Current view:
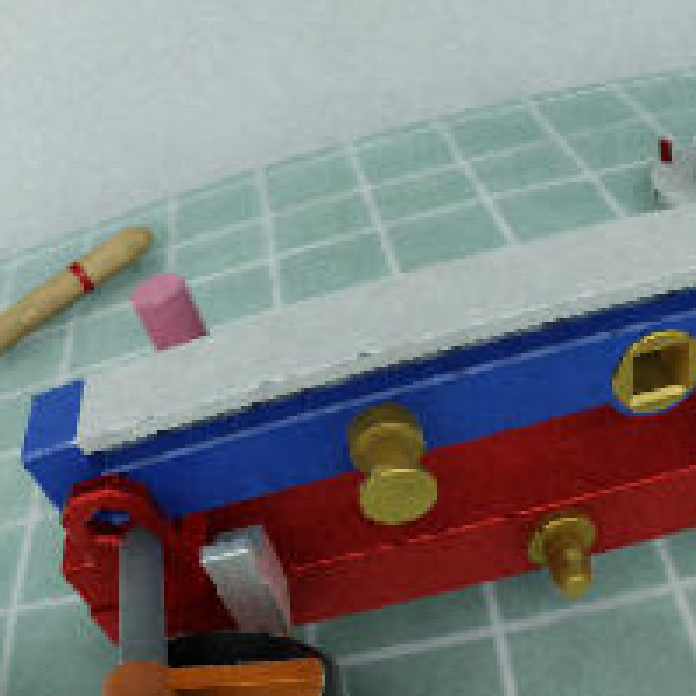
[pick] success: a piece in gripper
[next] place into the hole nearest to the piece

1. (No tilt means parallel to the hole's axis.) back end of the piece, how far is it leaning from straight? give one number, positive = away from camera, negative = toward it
-8°

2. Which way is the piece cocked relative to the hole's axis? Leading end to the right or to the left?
Left

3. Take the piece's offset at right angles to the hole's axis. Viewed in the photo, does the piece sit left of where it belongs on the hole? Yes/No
No
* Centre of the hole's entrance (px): (111, 526)
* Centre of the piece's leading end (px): (140, 533)
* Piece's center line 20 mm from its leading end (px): (142, 608)
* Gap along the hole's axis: 1.5 mm
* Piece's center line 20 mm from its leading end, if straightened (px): (135, 617)
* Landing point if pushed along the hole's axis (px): (140, 527)
